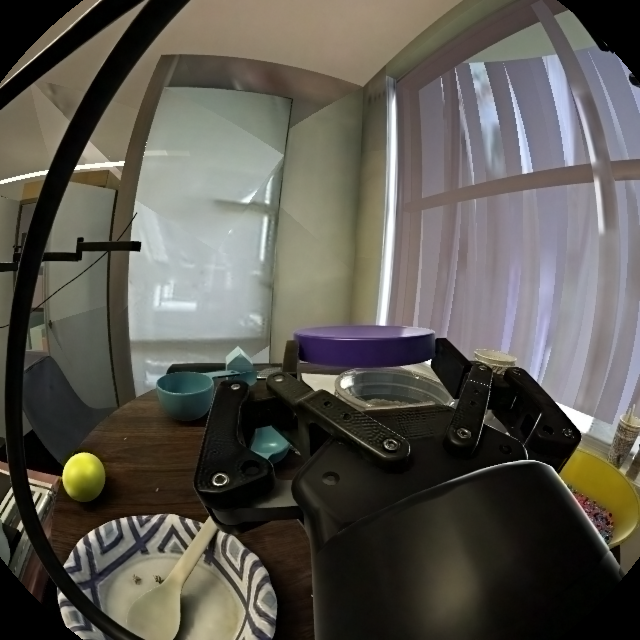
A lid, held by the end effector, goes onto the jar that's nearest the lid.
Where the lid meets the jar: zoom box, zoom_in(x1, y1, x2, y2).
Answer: zoom_in(120, 170, 500, 550)
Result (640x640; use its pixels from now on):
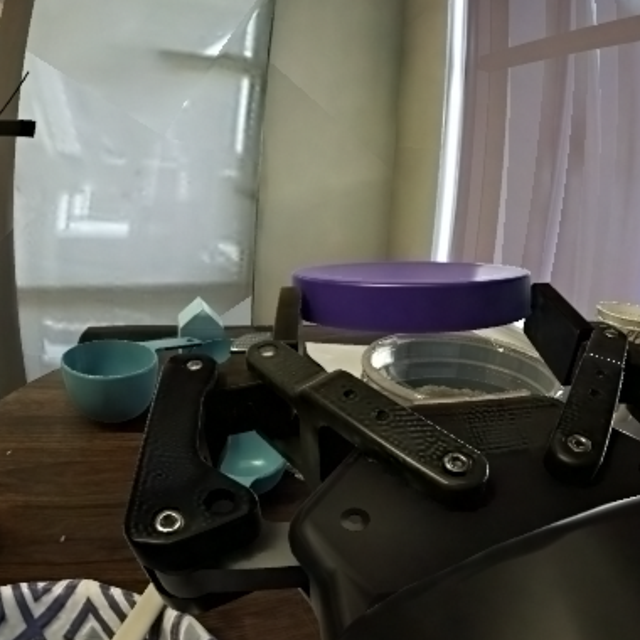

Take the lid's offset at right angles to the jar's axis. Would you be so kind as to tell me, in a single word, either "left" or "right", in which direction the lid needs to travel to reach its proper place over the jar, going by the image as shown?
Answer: right

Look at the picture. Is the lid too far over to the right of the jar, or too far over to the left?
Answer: left

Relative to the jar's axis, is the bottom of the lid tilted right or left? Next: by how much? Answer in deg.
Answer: Right, 6.7°

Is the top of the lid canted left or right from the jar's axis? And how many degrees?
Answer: Left, 6.7°

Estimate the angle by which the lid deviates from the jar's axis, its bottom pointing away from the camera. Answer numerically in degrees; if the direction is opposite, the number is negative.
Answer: -3.7

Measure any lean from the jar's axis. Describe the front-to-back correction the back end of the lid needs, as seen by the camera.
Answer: Leaning toward the camera

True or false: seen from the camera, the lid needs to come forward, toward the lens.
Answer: False

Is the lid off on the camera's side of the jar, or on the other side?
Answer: the camera's side

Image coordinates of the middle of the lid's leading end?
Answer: (410, 306)

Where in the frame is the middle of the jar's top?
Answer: (465, 361)

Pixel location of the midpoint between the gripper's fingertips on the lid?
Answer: (412, 293)

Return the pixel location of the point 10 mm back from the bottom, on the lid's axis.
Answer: (411, 281)

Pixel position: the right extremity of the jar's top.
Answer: (562, 372)

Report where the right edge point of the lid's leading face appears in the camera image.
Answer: (530, 307)

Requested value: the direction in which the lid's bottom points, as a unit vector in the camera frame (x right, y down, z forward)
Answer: [0.01, 1.00, 0.05]

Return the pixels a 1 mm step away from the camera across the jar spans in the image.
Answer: 0.8

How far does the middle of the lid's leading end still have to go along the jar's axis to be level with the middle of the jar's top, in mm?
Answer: 23.0 mm
